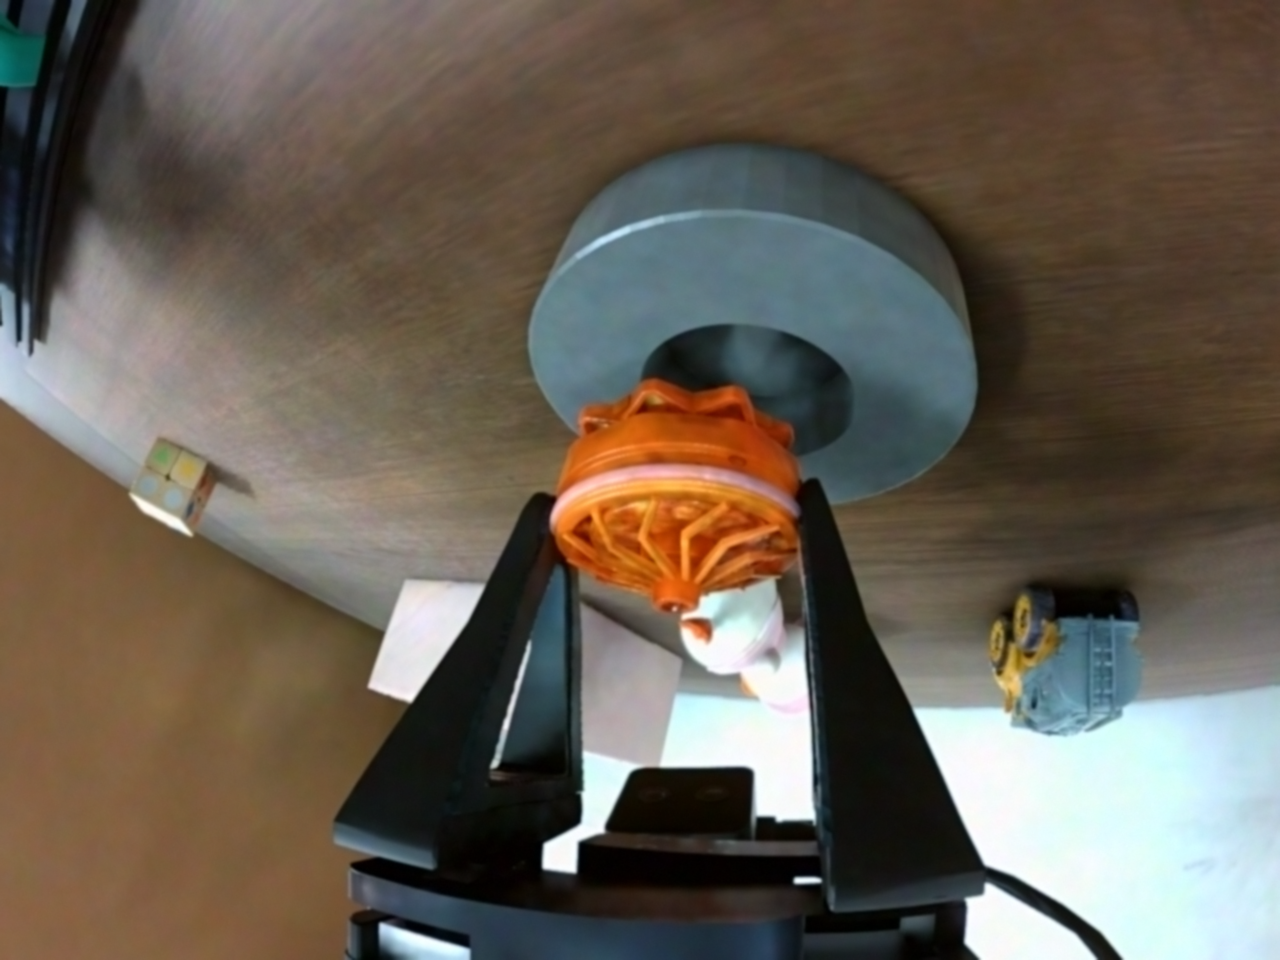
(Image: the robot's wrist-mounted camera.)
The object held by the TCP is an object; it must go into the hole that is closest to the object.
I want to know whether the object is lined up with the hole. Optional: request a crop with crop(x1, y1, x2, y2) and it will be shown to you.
crop(480, 270, 1000, 790)
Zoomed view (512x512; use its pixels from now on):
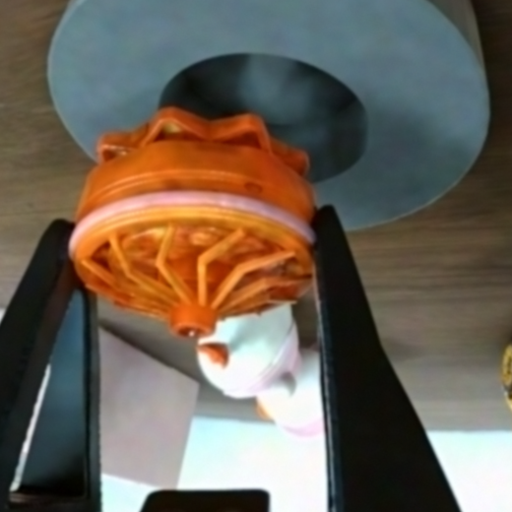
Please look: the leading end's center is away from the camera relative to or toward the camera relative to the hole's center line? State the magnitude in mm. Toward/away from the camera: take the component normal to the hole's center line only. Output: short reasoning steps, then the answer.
Leading end at (199, 177), hole at (263, 128)
Gap along the axis ≈ 19.7 mm
Pushed straight in, it lands at (213, 109)
Its miss has a component of 10.3 px toward the camera
Scale that way ≈ 2.49 px/mm
Offset = 10.3 / 2.49 = 4.1 mm
So: Toward, 4.1 mm
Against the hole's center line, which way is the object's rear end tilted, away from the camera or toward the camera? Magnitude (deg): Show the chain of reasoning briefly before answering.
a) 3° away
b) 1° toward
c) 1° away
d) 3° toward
If it were straight, the object would be seen about 59° from end-on
It's seen about 56° from end-on
Its rear end leans 59 - 56 = 3° toward the camera, so its leading end points away from the camera
So: d
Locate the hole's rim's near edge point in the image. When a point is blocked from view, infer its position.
(280, 55)
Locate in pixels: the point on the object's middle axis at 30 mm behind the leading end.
(193, 302)
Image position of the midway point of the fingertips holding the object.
(196, 219)
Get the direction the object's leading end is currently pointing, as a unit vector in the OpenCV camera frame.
[0.07, -0.85, 0.51]
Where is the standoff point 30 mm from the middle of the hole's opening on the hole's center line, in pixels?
(246, 236)
